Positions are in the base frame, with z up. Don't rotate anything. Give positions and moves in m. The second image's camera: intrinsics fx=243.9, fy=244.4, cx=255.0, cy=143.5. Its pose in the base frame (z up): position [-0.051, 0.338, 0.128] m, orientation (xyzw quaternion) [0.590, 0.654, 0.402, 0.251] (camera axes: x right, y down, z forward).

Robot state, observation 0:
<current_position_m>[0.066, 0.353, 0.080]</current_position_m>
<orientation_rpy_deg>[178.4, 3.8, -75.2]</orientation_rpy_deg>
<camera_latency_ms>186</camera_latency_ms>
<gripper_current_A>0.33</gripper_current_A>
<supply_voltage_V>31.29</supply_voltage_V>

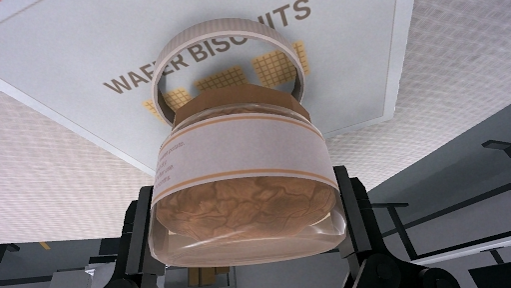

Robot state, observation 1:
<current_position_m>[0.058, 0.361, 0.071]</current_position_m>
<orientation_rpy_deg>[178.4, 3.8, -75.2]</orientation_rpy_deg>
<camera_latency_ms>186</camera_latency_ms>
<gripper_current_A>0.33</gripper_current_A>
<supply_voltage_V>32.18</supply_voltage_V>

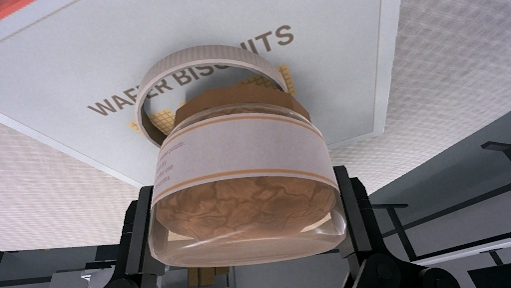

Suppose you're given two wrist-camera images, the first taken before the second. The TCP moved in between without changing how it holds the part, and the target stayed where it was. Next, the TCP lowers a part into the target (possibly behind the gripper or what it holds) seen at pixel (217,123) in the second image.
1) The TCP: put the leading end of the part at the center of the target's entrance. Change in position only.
[-0.003, -0.013, -0.005]

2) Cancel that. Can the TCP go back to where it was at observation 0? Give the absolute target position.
[0.066, 0.353, 0.080]
